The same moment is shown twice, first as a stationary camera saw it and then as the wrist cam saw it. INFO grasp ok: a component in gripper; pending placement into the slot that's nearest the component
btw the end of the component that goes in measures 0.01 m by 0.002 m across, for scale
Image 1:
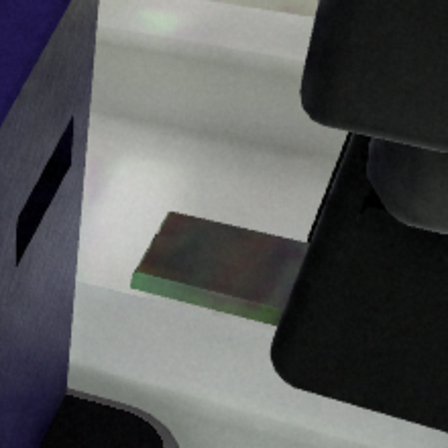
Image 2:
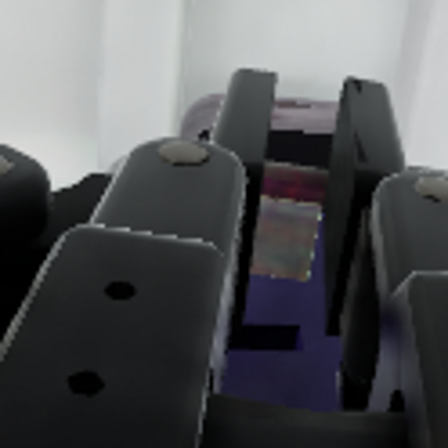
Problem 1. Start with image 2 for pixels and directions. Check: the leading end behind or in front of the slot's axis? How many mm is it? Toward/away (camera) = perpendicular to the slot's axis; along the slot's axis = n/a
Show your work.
Image 2: leading end at (278, 275), slot at (258, 336)
Image 1: leading end at (149, 248), slot at (44, 191)
Let g be the gap along the axis, d the offset away from image 2's camera, and s the offset to the right in image 2
s ≈ 1.8 mm
In image 2 it looks 10.6 mm out along the axis: 0.78 g + 0.63 d - 0.01 s = 10.6
In image 1 it looks 3.1 mm across the axis (down is positive): 0.8 d + 0.61 s = 3.1
Solving: g = 11.6 mm, d = 2.5 mm
Answer: 2.5 mm behind
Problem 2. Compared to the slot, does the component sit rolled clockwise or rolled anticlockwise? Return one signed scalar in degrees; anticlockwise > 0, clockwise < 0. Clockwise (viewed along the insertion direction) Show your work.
Across its leading end, its midline runs from (248, 271) to (307, 279)
Matched to the slot, that would run from (248, 273) to (307, 277)
So it's rolled about 7° clockwise
Answer: -7
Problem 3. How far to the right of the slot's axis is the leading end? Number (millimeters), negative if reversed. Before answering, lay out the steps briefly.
Leading end at (278, 275), slot at (258, 336)
Gap along the axis ≈ 11.7 mm
Pushed straight in, it lands at (270, 329)
Its miss has a component of 10.6 px to the right
Scale that way ≈ 5.75 px/mm
Offset = 10.6 / 5.75 = 1.8 mm
Answer: 1.8
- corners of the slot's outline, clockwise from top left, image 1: (74, 111), (71, 164), (15, 269), (16, 220)
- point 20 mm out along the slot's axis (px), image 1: (246, 235)
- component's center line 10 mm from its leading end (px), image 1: (252, 273)
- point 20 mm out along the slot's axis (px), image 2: (272, 239)
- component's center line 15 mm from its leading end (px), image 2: (291, 197)
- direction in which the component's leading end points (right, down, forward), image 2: [-0.19, 0.84, 0.51]
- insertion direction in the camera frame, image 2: [-0.17, 0.84, 0.51]
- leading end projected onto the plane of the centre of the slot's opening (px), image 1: (35, 221)
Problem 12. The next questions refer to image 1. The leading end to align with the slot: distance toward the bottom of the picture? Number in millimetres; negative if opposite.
-3.1
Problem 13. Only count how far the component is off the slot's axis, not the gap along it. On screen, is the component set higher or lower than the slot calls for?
lower
